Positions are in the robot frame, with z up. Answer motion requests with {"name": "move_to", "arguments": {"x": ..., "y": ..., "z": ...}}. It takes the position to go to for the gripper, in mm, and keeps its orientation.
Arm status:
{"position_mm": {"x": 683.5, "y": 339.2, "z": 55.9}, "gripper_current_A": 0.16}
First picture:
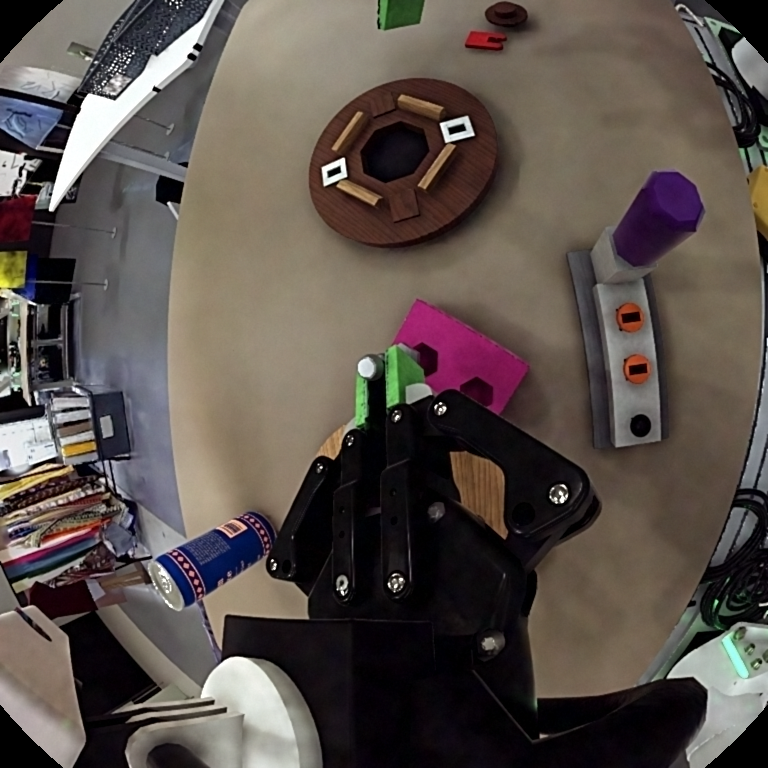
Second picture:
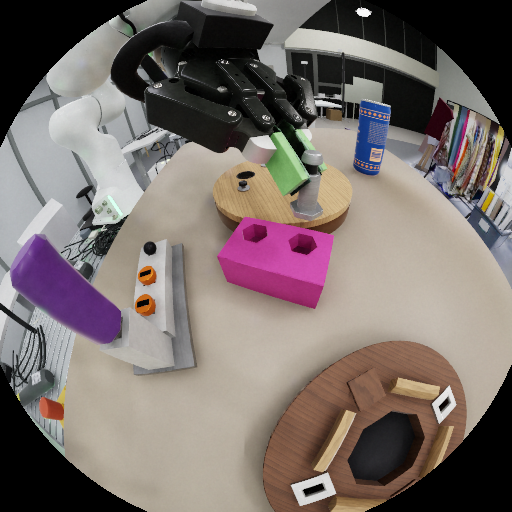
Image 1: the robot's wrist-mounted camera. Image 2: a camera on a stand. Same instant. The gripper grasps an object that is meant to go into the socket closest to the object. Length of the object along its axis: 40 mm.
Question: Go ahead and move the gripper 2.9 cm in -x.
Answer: {"name": "move_to", "arguments": {"x": 654.5, "y": 339.2, "z": 55.9}}
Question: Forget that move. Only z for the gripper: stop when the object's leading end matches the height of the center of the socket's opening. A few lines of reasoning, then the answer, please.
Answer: Now at {"x": 683.5, "y": 339.2, "z": 55.9}
Move by {"x": 0.0, "y": 0.0, "z": -29.7}
x: 683.5 + 0.0 = 683.5
y: 339.2 + 0.0 = 339.2
z: 55.9 - 29.7 = 26.2
=> {"name": "move_to", "arguments": {"x": 683.5, "y": 339.2, "z": 26.2}}
